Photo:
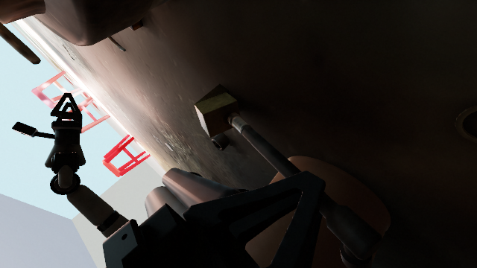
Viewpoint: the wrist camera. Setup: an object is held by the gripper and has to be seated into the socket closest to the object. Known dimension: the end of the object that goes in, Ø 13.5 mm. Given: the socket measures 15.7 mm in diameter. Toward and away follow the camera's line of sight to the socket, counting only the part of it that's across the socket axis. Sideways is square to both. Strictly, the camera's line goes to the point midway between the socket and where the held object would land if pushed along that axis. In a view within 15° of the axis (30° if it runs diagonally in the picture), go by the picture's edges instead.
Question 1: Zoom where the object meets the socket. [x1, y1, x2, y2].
[180, 70, 280, 170]
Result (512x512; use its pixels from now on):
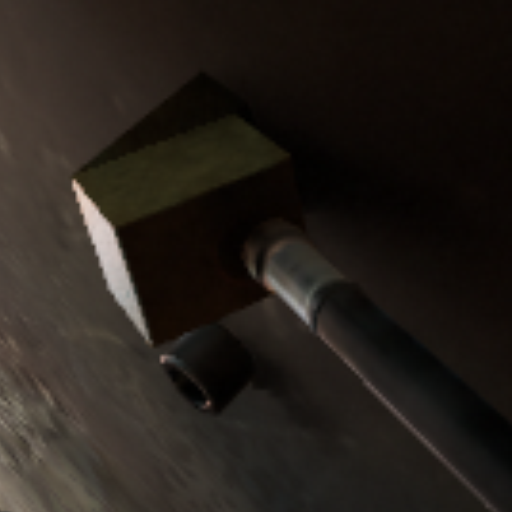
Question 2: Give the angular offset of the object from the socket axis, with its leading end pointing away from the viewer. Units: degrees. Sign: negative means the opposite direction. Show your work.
If it were straight, the object would be seen about 36° from end-on
It's seen about 36° from end-on
Its back end leans 36 - 36 = 0°
So: 0
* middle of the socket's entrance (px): (252, 246)
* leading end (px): (269, 246)
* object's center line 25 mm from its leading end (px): (326, 299)
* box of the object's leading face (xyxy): [240, 216, 297, 275]
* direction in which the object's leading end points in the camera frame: [-0.45, -0.46, 0.77]
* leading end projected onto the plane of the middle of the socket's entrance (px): (265, 242)
